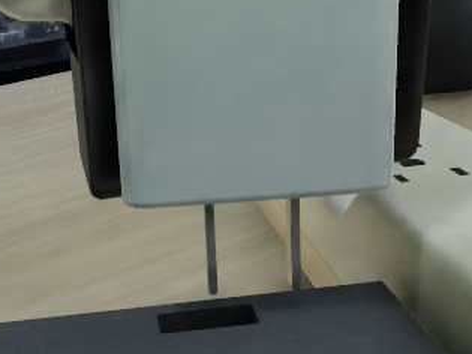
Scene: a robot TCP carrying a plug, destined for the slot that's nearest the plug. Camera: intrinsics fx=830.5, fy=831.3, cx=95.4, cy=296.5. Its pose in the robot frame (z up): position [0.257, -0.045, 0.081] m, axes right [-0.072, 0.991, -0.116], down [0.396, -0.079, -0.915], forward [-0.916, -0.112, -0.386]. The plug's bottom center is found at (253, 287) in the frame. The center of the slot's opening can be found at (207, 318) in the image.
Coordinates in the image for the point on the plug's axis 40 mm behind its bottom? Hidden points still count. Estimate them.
(242, 19)

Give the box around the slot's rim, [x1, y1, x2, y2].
[156, 304, 260, 334]

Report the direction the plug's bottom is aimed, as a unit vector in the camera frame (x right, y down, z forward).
[0.10, 0.95, 0.30]

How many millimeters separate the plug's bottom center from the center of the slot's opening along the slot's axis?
3.0 mm

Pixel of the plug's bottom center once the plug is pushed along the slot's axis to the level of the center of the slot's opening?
(254, 304)

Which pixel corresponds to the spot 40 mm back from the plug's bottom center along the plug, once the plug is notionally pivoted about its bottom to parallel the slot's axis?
(240, 21)

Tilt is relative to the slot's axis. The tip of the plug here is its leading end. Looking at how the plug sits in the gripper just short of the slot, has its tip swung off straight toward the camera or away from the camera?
Its tip has swung 5° toward the camera.

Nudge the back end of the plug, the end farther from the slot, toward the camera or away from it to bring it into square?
Toward the camera

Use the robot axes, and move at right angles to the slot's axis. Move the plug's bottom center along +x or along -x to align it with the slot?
+x

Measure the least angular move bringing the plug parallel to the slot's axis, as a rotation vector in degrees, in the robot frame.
[1, 5, 0]

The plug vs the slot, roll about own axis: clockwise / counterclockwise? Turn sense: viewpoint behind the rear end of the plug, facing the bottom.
clockwise

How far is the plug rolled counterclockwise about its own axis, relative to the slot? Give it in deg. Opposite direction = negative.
-6

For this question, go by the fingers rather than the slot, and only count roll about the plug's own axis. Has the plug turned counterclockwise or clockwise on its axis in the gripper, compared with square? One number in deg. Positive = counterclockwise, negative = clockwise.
-12

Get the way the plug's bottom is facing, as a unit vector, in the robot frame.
[0.09, -0.01, -1.00]

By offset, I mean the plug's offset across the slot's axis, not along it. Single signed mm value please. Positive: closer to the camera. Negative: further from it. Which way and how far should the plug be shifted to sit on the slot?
4.2

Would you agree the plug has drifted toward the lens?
No

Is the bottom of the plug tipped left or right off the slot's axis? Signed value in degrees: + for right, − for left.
0

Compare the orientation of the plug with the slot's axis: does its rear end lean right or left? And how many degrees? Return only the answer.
0 degrees
